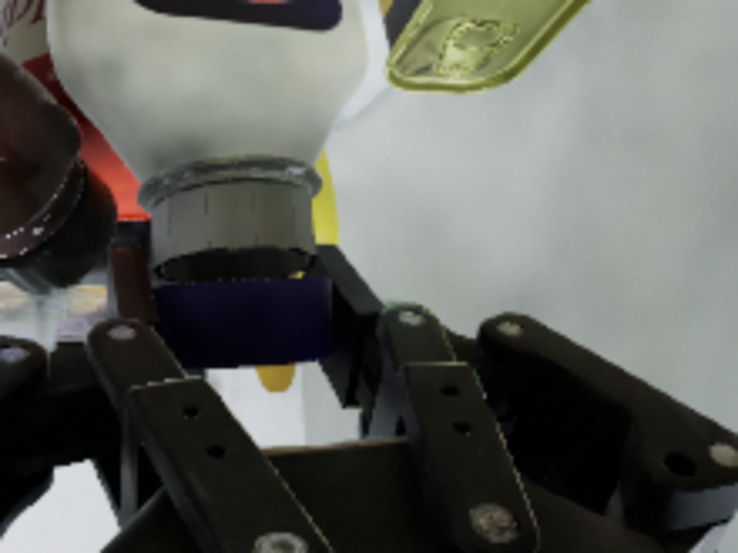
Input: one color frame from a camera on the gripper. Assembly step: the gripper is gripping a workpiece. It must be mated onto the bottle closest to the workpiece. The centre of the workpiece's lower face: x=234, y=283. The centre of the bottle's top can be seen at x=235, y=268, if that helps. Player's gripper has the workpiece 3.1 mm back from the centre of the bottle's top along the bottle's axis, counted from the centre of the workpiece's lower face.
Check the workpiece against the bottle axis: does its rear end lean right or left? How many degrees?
left, 1°
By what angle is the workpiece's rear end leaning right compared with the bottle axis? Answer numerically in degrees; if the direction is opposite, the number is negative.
-1
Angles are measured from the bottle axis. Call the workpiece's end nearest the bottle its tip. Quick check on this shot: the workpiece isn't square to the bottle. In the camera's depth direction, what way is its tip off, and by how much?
Toward the camera, 9°
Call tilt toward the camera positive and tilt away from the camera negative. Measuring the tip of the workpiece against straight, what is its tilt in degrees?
+9°
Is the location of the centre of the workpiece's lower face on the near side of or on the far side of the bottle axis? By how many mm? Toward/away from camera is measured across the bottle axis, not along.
Unclear from this view: probably between 10 mm to the near side and 4 mm to the far side. A closer look or another angle would help.
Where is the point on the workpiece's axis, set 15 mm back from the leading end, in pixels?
x=236, y=353
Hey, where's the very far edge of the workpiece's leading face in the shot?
x=235, y=287
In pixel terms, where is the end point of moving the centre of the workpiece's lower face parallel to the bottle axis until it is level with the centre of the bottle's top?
x=234, y=268
